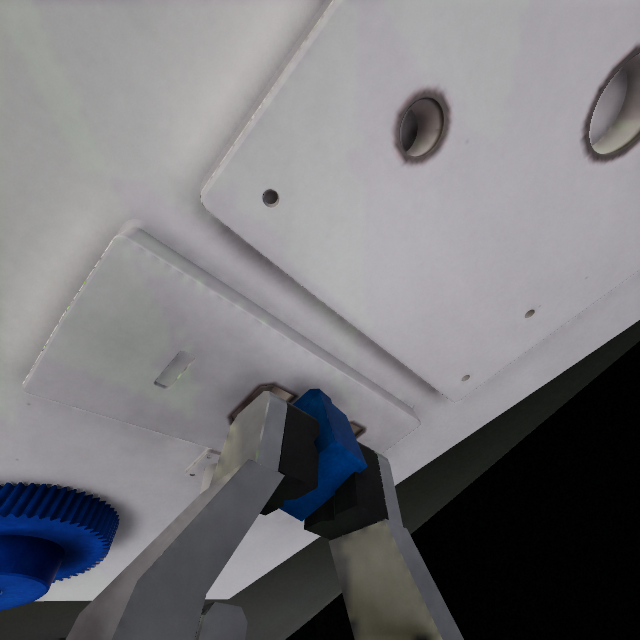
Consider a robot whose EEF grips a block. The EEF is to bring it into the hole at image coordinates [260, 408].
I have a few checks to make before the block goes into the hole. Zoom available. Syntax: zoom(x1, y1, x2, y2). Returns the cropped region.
zoom(200, 340, 420, 560)
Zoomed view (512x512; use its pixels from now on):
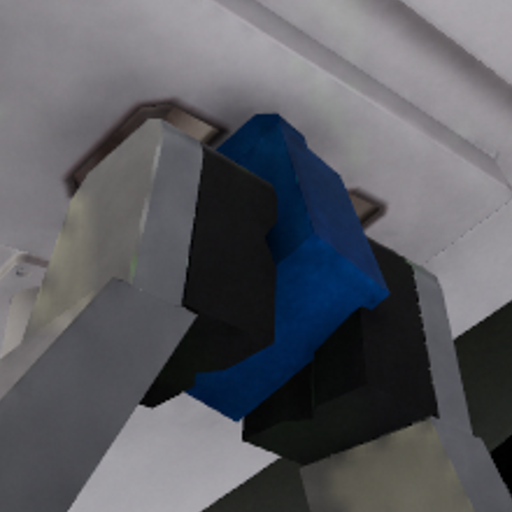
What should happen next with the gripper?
Tilt the block's rear end 13° farther from the camera, pivoting on its leading end. Twist it 7° counterclockwise, as seen from its rear end. Shift the block 13 mm left. Then slide it straight in.
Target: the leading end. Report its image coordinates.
[240, 160]
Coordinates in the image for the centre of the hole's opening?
[140, 159]
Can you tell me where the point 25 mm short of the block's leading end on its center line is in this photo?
[273, 324]
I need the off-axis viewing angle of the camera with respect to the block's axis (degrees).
38°
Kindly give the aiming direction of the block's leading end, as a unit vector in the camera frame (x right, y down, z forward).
[-0.19, -0.33, 0.93]
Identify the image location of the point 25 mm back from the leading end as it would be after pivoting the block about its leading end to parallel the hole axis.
[277, 357]
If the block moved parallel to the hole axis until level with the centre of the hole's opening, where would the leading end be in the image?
[236, 139]
